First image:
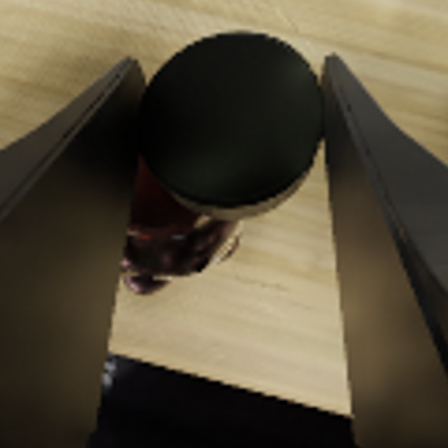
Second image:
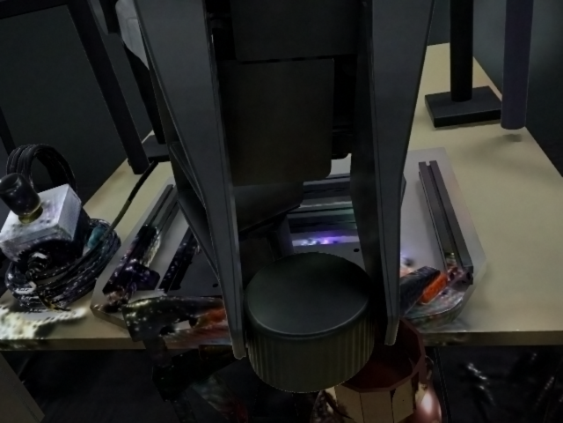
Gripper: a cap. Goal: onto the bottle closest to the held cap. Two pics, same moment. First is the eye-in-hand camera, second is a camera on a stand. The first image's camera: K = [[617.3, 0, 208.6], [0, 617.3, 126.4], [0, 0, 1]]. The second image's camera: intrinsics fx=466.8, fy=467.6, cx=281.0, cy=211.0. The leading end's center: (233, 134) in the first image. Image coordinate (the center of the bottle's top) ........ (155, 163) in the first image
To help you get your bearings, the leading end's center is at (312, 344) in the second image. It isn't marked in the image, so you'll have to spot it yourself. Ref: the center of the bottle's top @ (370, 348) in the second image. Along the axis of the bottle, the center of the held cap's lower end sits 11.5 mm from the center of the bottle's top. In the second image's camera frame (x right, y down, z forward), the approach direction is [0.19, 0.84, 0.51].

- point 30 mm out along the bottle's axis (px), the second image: (361, 275)
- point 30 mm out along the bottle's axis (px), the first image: (147, 131)
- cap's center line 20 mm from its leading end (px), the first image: (226, 111)
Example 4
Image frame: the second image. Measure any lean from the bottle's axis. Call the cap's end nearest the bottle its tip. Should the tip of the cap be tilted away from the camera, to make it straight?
Yes
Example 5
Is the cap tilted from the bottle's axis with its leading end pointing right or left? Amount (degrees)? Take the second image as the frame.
left, 7 deg
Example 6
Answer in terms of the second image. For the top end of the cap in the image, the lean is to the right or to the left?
right
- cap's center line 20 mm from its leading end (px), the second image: (310, 291)
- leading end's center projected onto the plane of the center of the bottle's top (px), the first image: (230, 146)
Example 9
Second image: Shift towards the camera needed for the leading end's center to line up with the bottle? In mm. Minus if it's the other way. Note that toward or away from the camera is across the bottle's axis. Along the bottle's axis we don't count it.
-6
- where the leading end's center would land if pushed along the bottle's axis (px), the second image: (317, 370)
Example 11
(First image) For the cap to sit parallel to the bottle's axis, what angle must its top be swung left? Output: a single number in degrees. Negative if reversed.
-8
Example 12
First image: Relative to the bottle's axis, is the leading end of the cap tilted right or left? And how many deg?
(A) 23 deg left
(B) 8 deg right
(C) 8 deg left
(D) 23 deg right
B
